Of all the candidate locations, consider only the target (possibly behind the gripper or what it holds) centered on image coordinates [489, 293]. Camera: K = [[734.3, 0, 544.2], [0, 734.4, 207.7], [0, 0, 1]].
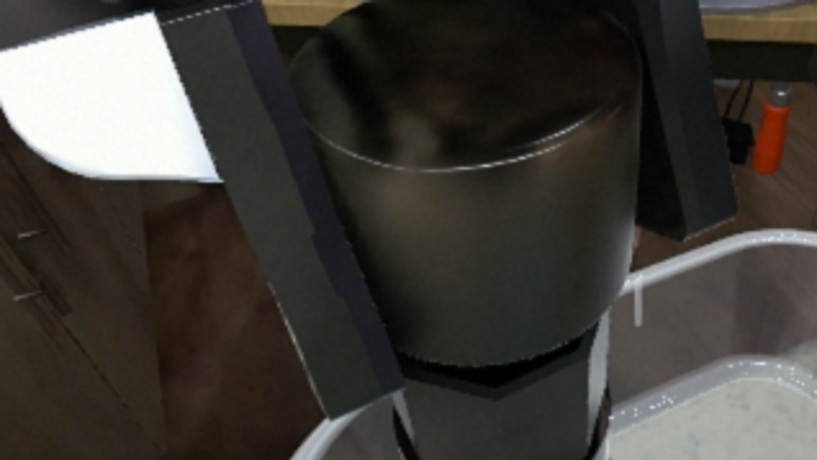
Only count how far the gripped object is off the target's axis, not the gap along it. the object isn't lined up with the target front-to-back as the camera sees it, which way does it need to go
forward, toward the camera

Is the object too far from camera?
Yes
